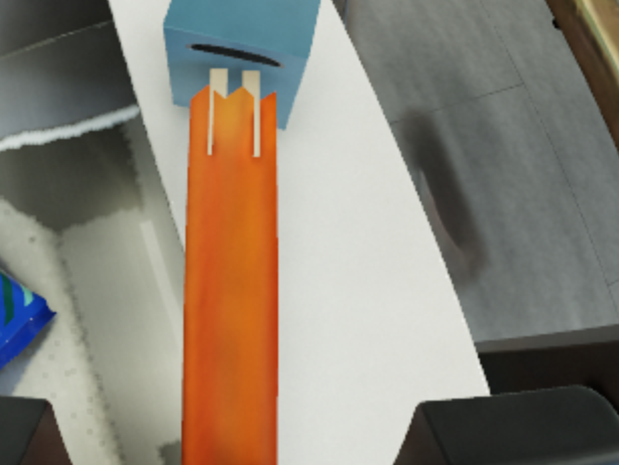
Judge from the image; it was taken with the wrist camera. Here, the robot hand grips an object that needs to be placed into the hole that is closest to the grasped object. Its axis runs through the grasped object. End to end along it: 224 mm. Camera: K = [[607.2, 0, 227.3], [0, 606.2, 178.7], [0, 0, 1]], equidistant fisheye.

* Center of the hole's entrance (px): (234, 53)
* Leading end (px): (234, 71)
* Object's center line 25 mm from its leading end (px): (233, 148)
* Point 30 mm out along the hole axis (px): (210, 146)
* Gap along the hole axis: 1.5 mm
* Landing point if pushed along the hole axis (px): (235, 67)

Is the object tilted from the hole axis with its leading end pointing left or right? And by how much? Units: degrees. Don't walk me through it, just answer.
12 deg left

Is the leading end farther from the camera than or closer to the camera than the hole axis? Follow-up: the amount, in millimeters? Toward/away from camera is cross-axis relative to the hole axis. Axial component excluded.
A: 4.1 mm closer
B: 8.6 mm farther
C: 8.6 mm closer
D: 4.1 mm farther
B

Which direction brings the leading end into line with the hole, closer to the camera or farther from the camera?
Closer

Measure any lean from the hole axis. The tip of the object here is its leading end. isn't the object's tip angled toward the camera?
no

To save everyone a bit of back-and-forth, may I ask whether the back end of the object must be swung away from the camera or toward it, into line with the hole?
Away
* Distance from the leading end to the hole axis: 8.7 mm
